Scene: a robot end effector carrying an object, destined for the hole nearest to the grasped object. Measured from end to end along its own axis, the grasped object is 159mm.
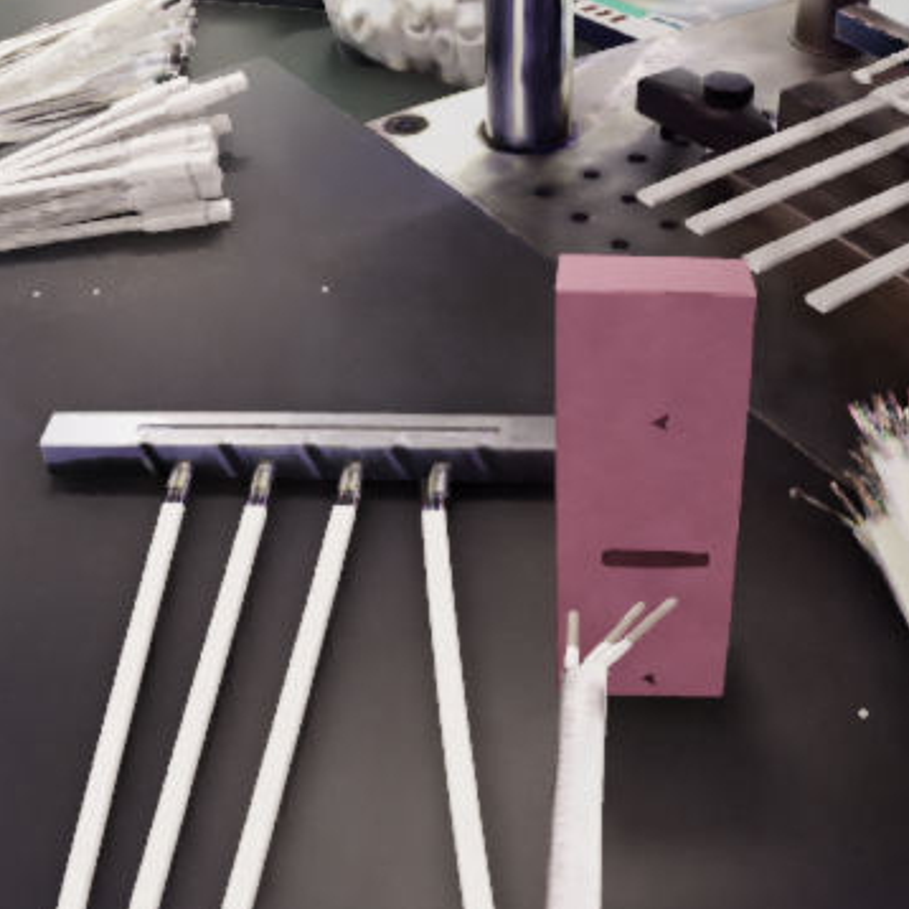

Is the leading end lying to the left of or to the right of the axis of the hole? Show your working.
Leading end at [623, 608], hole at [655, 559]
Gap along the axis ≈ 31.0 mm
Pushed straight in, it lands at [623, 530]
Its miss has a component of 32.3 px left
Scale that way ≈ 4.29 px/mm
Offset = 32.3 / 4.29 = 7.5 mm
So: Left

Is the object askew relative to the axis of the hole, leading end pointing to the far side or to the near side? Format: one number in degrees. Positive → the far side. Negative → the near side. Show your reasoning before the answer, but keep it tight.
If it were straight, the object would be seen about 35° from end-on
It's seen about 35° from end-on
Its back end leans 35 - 35 = 0°
So: 0

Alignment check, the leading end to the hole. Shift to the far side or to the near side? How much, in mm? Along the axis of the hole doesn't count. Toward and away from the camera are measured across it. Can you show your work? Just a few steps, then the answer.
Leading end at [623, 608], hole at [655, 559]
Gap along the axis ≈ 31.0 mm
Pushed straight in, it lands at [623, 530]
Its miss has a component of 29.2 px to the near side
Scale that way ≈ 3.62 px/mm
Offset = 29.2 / 3.62 = 8.1 mm
So: 8.1 mm to the far side
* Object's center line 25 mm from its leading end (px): [624, 682]
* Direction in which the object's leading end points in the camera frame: [0.00, -0.52, 0.85]
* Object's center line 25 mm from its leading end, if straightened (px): [622, 682]
